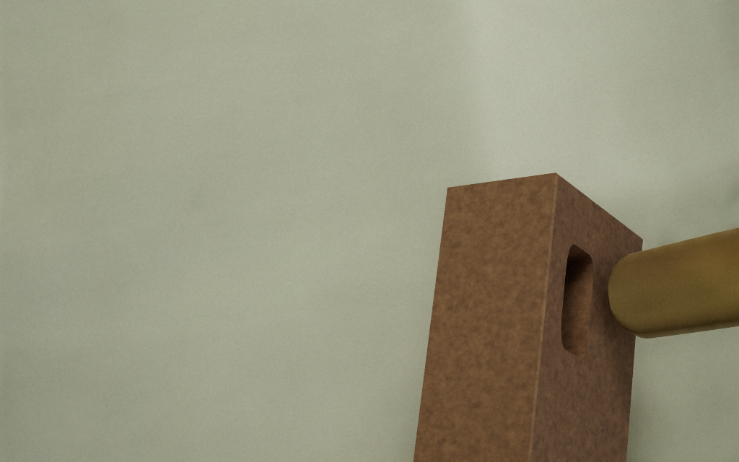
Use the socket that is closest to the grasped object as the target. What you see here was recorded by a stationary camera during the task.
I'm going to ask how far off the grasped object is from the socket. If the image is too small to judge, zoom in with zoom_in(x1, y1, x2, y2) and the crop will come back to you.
zoom_in(510, 190, 730, 410)
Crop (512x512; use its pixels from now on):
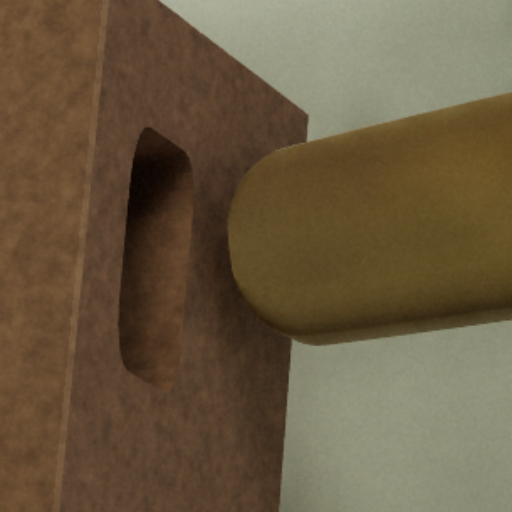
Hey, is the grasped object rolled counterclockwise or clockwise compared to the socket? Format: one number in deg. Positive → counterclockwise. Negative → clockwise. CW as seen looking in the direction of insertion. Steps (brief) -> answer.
Across its leading end, its midline runs from (236, 191) to (252, 324)
Matched to the socket, that would run from (240, 194) to (248, 322)
So it's rolled about 8° counterclockwise
So: 8
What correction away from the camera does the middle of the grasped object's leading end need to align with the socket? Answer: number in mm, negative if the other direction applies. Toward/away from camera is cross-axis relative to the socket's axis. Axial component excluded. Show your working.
Leading end at (244, 257), socket at (156, 258)
Gap along the axis ≈ 3.6 mm
Pushed straight in, it lands at (214, 260)
Its miss has a component of 57.8 px away from the camera
Scale that way ≈ 4.47 px/mm
Offset = 57.8 / 4.47 = 12.9 mm
So: -12.9
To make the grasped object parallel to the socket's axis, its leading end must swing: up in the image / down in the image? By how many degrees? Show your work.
Leading end at (244, 257)
20 mm back along its center line: (425, 222)
If it were straight, that would be at (419, 244)
The difference has a component of 21.6 px up in the image
At about 9.68 px/mm, that's 21.6 / 9.68 = 2.2 mm
Its rear end leans asin(2.2 / 20) = 6° that way, so its leading end points down in the image
So: 6 degrees up
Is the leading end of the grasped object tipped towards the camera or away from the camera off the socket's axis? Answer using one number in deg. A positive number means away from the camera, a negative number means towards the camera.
-8
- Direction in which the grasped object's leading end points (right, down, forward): [-0.86, 0.21, 0.47]
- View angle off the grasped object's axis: 71 degrees
